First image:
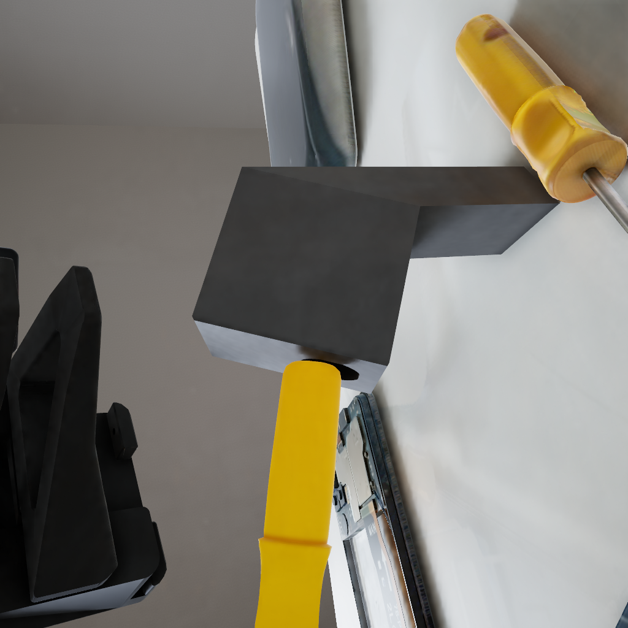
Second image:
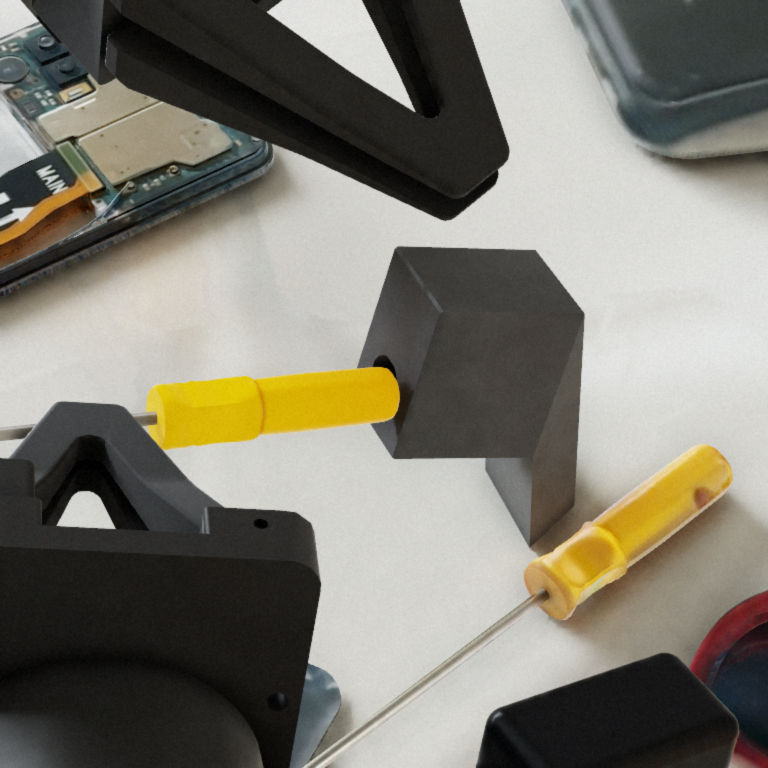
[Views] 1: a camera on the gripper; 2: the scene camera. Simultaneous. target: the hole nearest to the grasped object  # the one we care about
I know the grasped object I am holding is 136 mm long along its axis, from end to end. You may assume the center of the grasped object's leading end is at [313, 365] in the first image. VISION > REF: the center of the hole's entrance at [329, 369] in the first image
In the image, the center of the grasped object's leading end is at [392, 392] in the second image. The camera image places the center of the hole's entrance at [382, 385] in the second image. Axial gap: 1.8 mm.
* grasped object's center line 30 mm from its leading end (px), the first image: [296, 536]
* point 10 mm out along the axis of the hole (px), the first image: [318, 418]
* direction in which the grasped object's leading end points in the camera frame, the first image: [0.10, -0.94, 0.32]
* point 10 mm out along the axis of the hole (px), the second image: [339, 384]
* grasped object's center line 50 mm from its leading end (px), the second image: [161, 417]
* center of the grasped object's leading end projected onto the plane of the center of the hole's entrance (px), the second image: [400, 392]
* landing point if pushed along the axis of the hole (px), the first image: [315, 356]

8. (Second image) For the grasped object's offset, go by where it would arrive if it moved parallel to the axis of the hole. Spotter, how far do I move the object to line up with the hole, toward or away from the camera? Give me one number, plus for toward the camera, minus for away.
-7.8 mm

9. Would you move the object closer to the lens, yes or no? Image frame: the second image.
No

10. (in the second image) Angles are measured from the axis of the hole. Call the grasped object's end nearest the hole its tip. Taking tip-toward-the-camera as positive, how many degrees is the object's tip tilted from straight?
6 degrees

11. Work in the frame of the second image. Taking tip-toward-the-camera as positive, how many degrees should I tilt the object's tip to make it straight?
-6 degrees

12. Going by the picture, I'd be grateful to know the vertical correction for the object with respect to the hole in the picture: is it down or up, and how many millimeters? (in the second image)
Up, 1.6 mm

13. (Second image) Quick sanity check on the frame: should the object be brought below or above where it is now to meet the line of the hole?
Above
